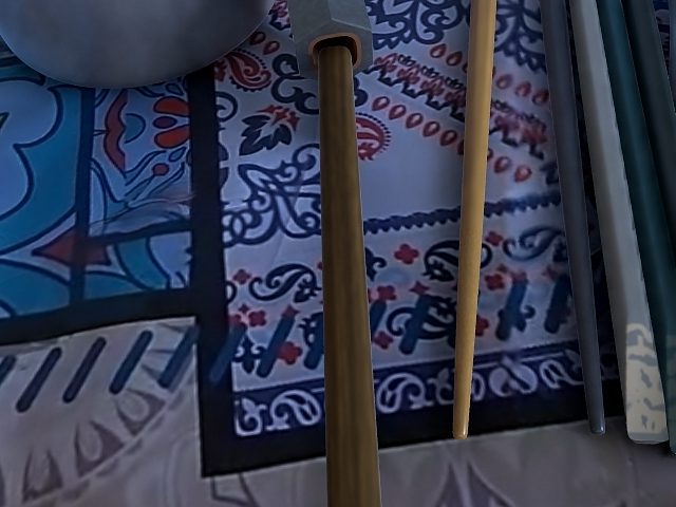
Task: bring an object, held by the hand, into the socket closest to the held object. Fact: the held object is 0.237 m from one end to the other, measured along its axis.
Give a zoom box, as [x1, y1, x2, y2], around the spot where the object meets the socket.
[270, 10, 420, 160]
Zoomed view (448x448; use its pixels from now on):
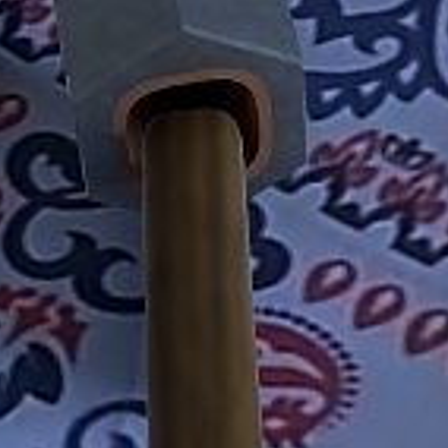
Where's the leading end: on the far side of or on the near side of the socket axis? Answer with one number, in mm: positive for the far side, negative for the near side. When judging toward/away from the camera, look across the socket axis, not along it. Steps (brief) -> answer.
Leading end at [192, 146], socket at [193, 134]
Gap along the axis ≈ 0.6 mm
Pushed straight in, it lands at [191, 140]
Its miss has a component of 5.4 px to the far side
Scale that way ≈ 10.51 px/mm
Offset = 5.4 / 10.51 = 0.5 mm
Answer: 0.5
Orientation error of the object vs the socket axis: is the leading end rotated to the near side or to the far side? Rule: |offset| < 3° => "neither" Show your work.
Leading end at [192, 146]
20 mm back along its center line: [200, 322]
If it were straight, that would be at [238, 354]
The difference has a component of 35.3 px to the near side
At about 10.19 px/mm, that's 35.3 / 10.19 = 3.5 mm
Its tail end leans asin(3.5 / 20) = 10° that way, so its leading end points to the far side
Answer: Far side
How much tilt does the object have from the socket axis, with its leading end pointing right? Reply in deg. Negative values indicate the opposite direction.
6
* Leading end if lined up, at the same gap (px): [194, 140]
